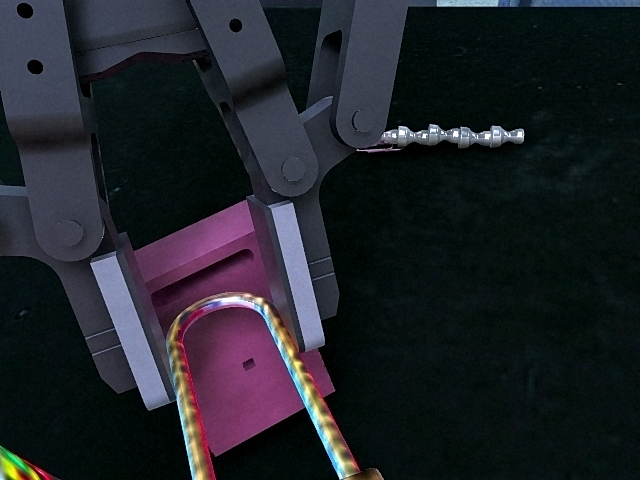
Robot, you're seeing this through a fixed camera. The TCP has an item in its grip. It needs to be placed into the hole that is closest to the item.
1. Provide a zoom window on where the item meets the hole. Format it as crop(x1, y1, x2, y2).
crop(60, 160, 380, 480)
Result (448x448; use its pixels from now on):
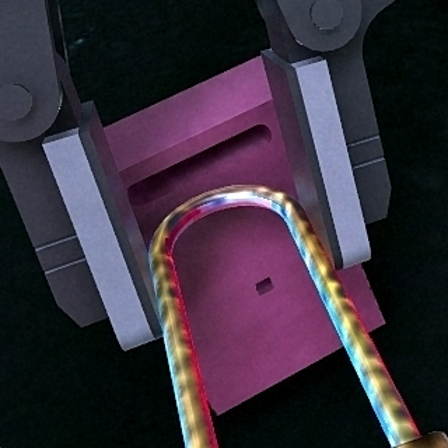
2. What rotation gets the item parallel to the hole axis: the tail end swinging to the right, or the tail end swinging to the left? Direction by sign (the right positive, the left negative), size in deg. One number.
0
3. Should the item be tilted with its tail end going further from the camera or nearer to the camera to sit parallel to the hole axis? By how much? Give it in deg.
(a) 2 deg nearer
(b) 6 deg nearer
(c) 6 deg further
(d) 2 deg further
a
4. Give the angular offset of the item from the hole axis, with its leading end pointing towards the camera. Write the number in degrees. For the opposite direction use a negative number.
+2
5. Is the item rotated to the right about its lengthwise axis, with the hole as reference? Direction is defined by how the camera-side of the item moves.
yes
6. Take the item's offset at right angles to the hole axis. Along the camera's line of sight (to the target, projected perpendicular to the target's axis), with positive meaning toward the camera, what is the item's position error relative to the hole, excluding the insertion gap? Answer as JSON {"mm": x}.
{"mm": -5.5}
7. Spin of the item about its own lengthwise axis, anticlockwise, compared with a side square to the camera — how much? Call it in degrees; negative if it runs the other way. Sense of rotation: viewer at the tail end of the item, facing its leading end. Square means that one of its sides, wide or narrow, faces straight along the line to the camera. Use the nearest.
-6
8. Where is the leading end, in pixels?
[212, 194]
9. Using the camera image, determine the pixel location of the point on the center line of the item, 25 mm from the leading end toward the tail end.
[244, 273]
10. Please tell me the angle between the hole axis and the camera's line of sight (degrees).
32 deg
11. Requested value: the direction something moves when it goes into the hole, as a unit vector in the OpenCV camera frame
[-0.38, -0.43, 0.82]
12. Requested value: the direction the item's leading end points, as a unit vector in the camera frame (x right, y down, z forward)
[-0.39, -0.46, 0.80]
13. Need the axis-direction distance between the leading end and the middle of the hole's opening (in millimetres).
3.5 mm
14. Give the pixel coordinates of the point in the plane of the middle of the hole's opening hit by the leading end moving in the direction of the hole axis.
[208, 186]
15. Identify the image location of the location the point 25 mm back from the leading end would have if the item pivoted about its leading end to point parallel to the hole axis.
[242, 269]
